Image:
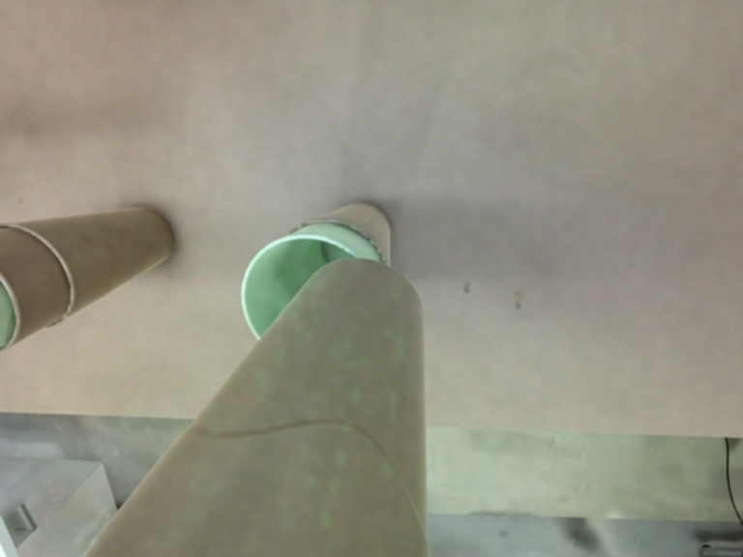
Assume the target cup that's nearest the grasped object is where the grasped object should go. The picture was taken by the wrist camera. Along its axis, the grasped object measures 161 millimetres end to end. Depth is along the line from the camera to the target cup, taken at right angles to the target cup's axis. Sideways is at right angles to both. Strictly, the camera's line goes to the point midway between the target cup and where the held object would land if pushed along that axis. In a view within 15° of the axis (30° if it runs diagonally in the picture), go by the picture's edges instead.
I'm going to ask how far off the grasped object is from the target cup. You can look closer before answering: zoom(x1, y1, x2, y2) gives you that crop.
zoom(110, 70, 570, 530)
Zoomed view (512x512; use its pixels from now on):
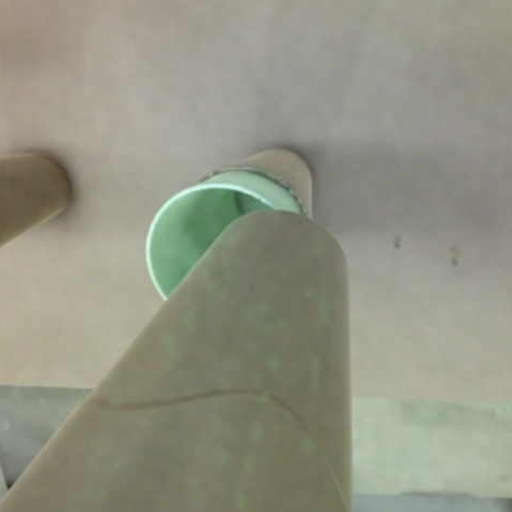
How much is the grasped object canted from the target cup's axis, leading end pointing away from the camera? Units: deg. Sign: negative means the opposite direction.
-11
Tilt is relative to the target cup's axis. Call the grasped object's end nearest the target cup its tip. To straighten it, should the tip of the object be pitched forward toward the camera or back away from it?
The tip should be pitched back away from the camera.
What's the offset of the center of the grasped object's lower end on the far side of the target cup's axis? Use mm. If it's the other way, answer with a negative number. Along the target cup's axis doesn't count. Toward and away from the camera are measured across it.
-23.8
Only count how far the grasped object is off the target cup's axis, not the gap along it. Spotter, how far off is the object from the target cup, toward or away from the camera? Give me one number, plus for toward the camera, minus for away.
+23.8 mm
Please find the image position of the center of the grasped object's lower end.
(280, 268)
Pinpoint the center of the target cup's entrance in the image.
(222, 262)
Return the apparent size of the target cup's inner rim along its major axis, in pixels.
153
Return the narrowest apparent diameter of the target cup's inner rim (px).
136
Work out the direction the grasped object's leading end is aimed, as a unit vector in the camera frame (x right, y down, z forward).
[0.17, -0.48, 0.86]
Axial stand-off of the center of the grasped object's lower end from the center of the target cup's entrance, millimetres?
23.9 mm
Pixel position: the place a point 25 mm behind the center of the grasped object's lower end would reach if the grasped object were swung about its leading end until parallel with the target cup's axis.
(272, 291)
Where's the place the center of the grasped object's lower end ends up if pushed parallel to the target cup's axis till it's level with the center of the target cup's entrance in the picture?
(286, 251)
